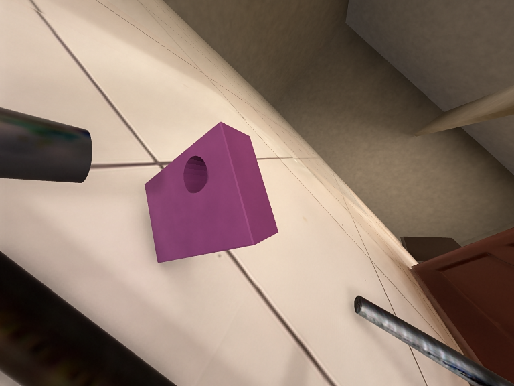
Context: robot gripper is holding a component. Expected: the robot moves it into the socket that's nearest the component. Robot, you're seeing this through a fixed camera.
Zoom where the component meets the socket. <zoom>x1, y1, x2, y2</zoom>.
<zoom>0, 50, 290, 340</zoom>
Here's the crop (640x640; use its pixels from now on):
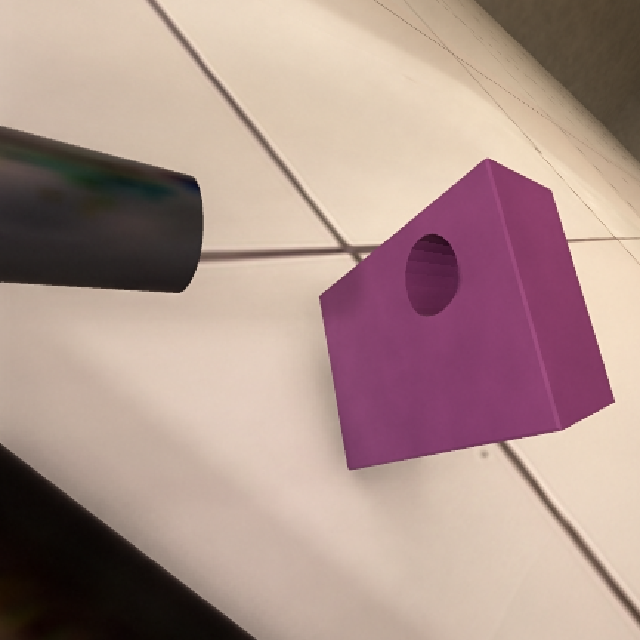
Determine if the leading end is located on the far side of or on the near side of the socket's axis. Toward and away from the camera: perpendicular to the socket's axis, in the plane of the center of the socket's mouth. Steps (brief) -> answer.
Leading end at (185, 236), socket at (430, 276)
Gap along the axis ≈ 35.4 mm
Pushed straight in, it lands at (405, 263)
Its miss has a component of 25.7 px to the far side
Scale that way ≈ 2.63 px/mm
Offset = 25.7 / 2.63 = 9.8 mm
So: far side
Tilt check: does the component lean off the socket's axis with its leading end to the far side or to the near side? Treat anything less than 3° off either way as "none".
none
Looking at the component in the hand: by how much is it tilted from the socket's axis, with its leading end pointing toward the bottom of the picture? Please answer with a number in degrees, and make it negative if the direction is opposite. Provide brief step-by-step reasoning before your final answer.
Leading end at (185, 236)
10 mm back along its center line: (68, 217)
If it were straight, that would be at (67, 221)
The difference has a component of 4.1 px toward the top of the picture
At about 8.09 px/mm, that's 4.1 / 8.09 = 0.5 mm
Its rear end leans asin(0.5 / 10) = 3° that way, so its leading end points toward the bottom of the picture
So: 3
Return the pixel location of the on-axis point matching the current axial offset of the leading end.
(202, 254)
